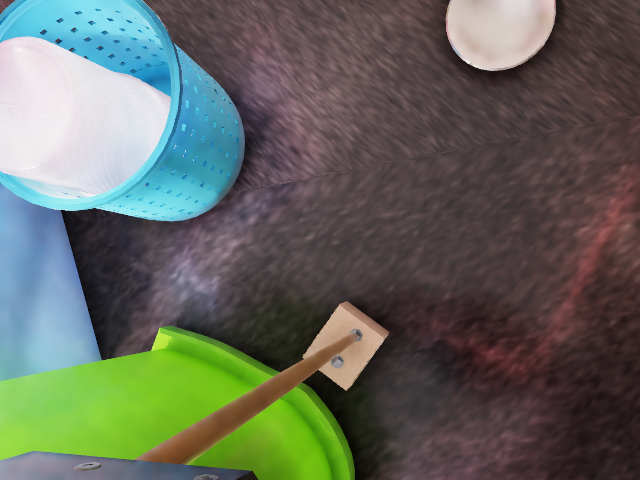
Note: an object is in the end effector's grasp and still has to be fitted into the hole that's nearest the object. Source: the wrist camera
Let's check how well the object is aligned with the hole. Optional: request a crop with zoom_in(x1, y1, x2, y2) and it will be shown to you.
zoom_in(300, 280, 400, 380)
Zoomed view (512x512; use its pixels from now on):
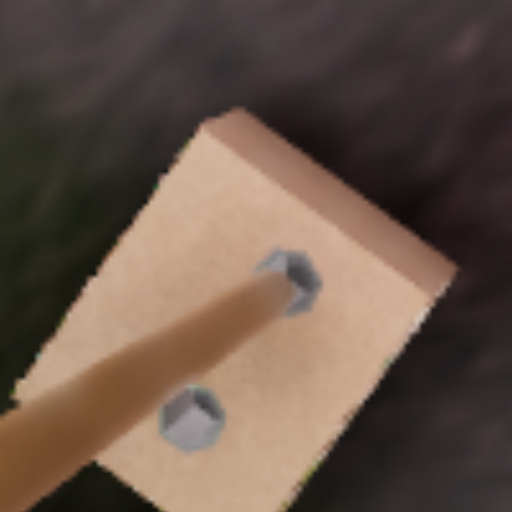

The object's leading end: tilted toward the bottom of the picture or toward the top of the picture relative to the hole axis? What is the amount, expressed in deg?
Up, 1°

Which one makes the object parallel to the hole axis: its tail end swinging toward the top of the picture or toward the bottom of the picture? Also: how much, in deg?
Up, 1°

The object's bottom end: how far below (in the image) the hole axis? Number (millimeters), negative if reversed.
+0.8

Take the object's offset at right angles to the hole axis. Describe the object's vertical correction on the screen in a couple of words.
Move it up
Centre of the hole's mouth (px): (286, 283)
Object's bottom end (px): (271, 292)
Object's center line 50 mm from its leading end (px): (134, 381)

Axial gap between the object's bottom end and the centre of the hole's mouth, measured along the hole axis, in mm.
Hard to tell from nearly end-on: roughly 0 to 26 mm. A look from the side would help.
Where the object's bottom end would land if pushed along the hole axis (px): (272, 291)
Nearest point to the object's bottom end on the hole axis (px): (285, 283)
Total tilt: 4°
